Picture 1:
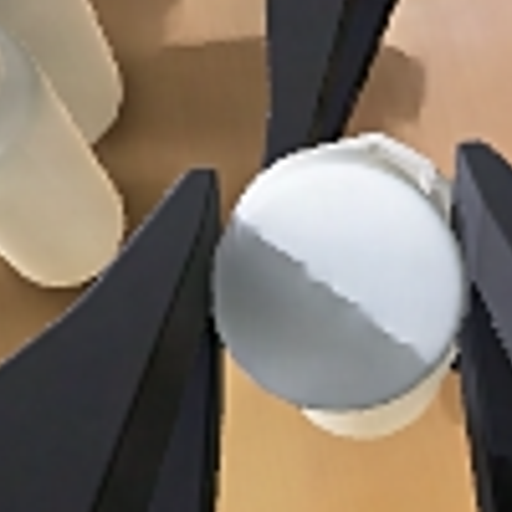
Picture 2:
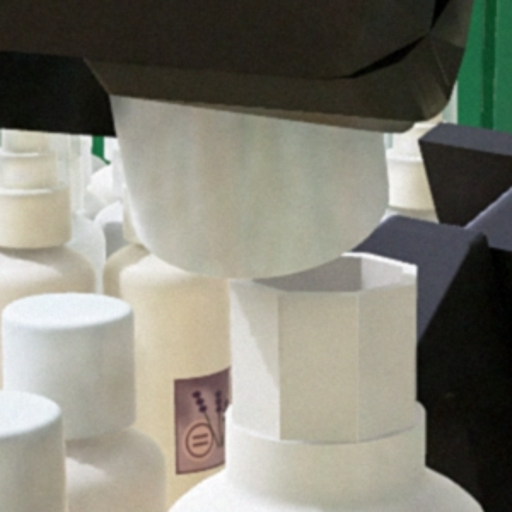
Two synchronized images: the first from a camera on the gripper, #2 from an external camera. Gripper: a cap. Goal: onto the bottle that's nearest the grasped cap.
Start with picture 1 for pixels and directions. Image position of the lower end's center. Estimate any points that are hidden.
[336, 255]
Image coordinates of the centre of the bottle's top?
[368, 207]
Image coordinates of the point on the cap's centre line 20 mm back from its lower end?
[338, 287]
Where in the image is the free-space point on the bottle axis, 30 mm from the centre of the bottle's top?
[373, 122]
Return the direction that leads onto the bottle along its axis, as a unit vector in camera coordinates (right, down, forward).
[-0.01, 0.45, 0.89]
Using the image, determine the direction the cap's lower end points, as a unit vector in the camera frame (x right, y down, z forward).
[-0.03, 0.07, 1.00]
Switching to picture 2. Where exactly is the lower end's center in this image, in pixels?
[262, 205]
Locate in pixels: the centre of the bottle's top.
[326, 272]
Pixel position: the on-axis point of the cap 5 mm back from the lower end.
[256, 162]
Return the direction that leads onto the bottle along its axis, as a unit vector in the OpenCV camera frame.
[-0.03, 0.96, 0.27]
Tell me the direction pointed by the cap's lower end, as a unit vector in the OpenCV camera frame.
[0.04, 0.78, 0.62]
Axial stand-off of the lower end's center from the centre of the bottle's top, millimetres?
8.2 mm
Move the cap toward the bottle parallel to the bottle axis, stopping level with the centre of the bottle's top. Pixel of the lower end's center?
[262, 287]
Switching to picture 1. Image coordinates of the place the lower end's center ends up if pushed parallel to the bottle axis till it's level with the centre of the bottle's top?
[336, 272]
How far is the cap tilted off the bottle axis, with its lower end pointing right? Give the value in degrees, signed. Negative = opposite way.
-1
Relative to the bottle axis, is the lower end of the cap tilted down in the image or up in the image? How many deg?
up, 23°
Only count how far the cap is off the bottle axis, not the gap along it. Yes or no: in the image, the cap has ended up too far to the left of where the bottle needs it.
Yes
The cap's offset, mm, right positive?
-3.8 mm
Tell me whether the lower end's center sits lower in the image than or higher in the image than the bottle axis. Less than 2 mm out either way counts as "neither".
lower
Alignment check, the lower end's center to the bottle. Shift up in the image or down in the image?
up
